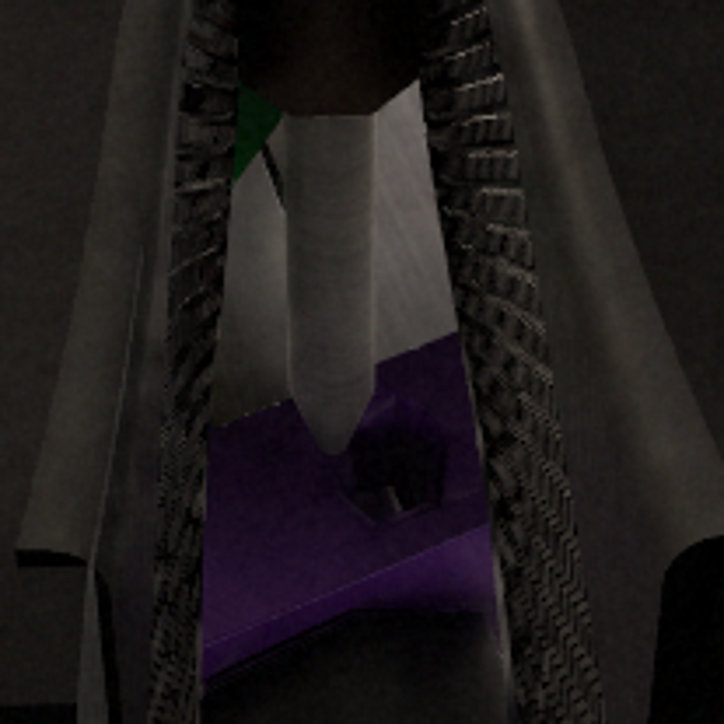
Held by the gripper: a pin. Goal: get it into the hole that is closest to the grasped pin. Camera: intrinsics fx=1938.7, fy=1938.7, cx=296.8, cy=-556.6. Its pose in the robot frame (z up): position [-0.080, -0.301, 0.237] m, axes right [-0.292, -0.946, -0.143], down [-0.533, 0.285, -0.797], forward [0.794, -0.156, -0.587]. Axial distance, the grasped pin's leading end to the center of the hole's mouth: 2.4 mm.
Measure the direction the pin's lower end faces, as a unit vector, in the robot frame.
[-0.18, 0.19, -0.97]

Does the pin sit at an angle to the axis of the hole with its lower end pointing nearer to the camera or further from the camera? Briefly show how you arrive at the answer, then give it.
Lower end at (332, 444)
30 mm back along its center line: (329, 110)
If it were straight, that would be at (267, 202)
The difference has a component of 82.0 px further from the camera
At about 13.93 px/mm, that's 82.0 / 13.93 = 5.9 mm
Its rear end leans asin(5.9 / 30) = 11° that way, so its lower end points nearer to the camera
So: Nearer

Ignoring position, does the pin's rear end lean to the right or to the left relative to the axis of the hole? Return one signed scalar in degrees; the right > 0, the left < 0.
10

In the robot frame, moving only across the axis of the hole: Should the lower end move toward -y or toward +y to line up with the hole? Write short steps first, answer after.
Move to the right ≈ 3.2 mm, along [-0.07, -1.00, 0.00]
Move further from the camera ≈ -1.0 mm, along [1.00, -0.07, 0.00]
y: 3.2 × -1.0 + -1.0 × -0.07 = -3.1 mm
So: -y

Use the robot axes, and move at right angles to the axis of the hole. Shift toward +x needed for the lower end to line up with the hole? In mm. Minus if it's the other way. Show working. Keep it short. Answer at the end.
Move to the right ≈ 3.2 mm, along [-0.07, -1.00, 0.00]
Move further from the camera ≈ -1.0 mm, along [1.00, -0.07, 0.00]
x: 3.2 × -0.07 + -1.0 × 1.0 = -1.2 mm
So: -1.2

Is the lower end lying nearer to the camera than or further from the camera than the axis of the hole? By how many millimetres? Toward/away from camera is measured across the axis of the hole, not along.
1.0 mm further

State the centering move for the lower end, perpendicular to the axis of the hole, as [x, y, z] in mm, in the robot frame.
[-1.2, -3.1, 0.0]

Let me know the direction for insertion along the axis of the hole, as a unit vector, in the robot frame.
[0.00, 0.00, -1.00]

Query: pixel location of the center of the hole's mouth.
(383, 460)

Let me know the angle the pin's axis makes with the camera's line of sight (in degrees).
40

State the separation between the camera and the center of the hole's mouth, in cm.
15.5 cm

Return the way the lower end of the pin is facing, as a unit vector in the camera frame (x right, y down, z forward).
[0.01, 0.92, 0.39]

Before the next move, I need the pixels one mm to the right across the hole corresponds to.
14.2

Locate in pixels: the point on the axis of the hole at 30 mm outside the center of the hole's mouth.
(327, 223)

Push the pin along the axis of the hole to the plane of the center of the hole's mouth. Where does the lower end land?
(336, 460)
